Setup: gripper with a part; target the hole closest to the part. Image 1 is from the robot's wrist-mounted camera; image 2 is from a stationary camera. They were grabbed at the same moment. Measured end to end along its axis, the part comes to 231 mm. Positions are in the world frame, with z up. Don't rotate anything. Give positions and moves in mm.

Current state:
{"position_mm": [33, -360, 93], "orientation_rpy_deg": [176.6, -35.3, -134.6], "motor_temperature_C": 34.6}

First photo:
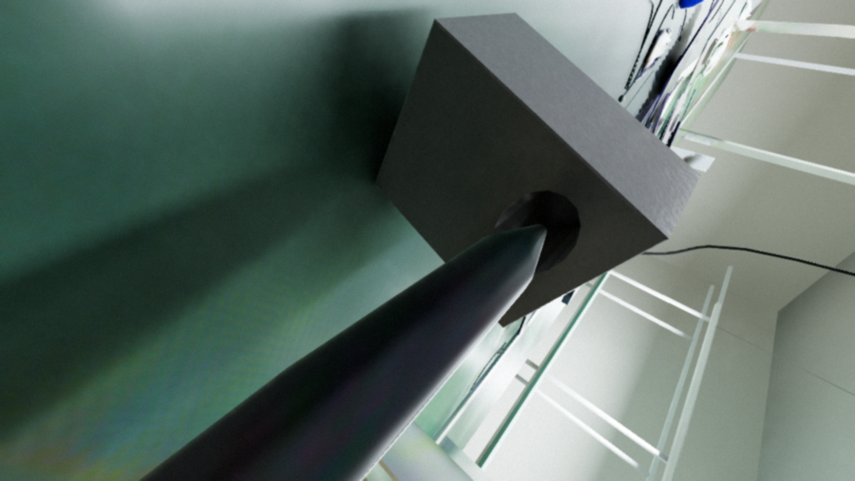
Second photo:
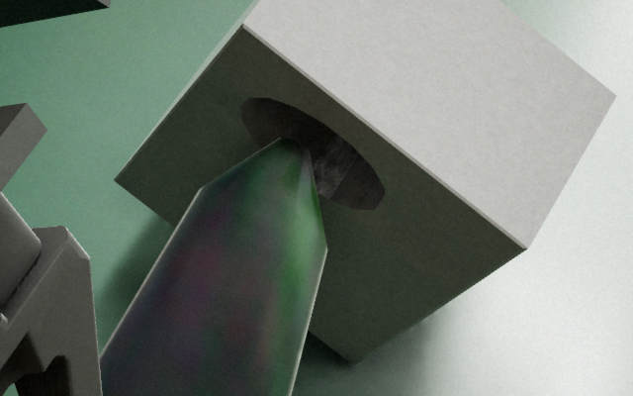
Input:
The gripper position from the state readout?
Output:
[33, -360, 93]
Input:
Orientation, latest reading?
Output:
[176.6, -35.3, -134.6]
